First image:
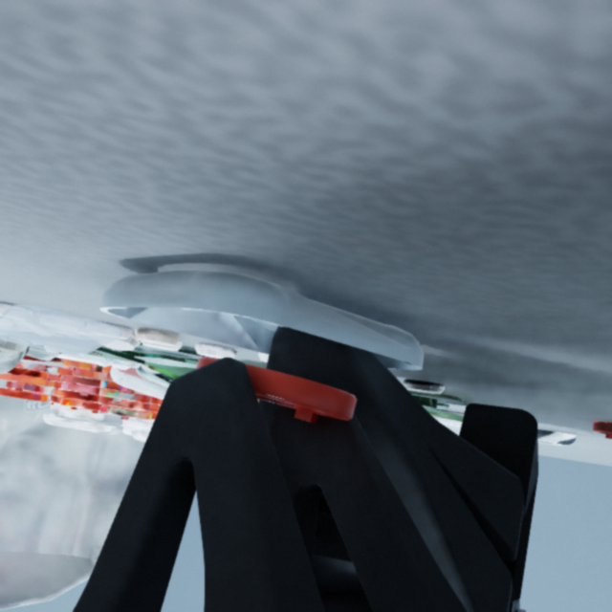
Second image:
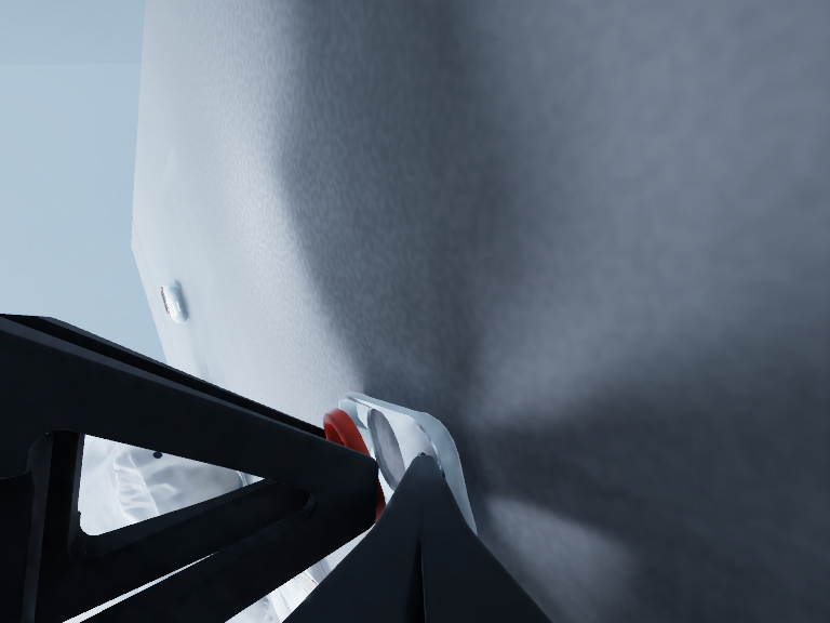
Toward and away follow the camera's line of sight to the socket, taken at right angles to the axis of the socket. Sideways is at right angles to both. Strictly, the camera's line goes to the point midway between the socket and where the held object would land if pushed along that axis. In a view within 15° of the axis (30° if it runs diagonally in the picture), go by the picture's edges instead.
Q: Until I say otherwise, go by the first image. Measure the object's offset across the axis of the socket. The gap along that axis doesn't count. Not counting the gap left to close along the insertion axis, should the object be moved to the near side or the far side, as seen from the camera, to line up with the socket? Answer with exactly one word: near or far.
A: far
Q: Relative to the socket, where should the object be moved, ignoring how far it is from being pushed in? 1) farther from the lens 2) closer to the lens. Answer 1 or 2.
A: 1
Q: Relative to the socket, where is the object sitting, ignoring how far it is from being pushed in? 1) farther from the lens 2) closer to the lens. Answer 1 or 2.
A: 2
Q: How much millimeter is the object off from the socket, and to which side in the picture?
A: 2.0 mm to the right
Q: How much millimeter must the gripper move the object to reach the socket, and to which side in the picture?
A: 2.0 mm to the left
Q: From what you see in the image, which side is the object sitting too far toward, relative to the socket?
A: The right
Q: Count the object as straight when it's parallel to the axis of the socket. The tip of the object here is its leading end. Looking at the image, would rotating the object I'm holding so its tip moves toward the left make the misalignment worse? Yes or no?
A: No
